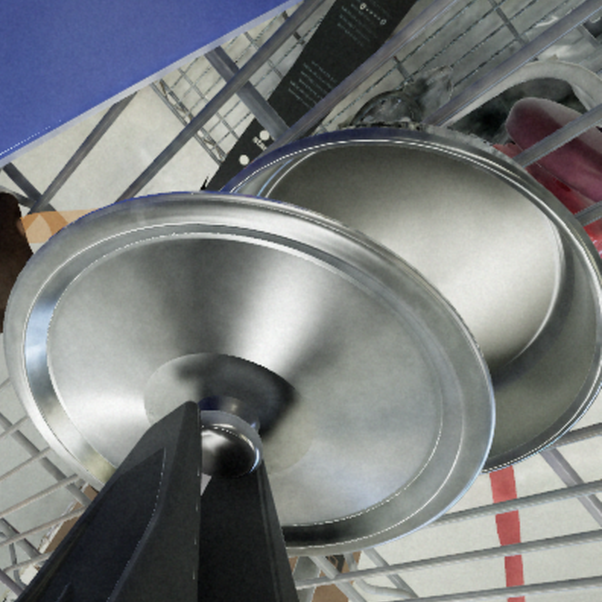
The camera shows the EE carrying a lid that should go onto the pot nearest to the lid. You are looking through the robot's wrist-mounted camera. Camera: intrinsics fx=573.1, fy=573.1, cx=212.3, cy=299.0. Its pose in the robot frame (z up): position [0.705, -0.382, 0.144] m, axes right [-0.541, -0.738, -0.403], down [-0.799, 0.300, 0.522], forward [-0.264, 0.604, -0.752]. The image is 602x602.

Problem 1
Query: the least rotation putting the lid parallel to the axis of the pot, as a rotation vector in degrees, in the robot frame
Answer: [-7, 7, 0]
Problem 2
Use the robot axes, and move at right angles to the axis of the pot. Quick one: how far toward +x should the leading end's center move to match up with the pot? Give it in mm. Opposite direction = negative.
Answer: -12.9
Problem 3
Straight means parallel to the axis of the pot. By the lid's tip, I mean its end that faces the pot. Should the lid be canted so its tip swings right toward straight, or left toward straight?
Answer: Right
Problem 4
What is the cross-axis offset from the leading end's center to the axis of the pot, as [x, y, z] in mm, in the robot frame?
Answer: [-12.9, -17.4, 0.0]
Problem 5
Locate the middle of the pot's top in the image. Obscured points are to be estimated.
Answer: (367, 335)
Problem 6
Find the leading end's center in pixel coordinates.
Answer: (231, 403)
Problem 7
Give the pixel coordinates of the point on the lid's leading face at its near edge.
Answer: (291, 237)
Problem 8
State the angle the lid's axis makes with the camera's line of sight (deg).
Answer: 48°
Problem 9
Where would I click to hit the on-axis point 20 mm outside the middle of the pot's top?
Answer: (349, 387)
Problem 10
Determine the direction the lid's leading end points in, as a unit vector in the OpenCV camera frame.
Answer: [0.24, -0.58, 0.78]
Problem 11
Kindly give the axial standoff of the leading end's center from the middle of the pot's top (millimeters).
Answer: 34.6 mm
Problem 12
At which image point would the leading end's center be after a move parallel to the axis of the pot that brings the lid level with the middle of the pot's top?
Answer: (282, 313)
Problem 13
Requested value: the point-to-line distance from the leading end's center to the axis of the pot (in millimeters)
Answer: 21.6 mm
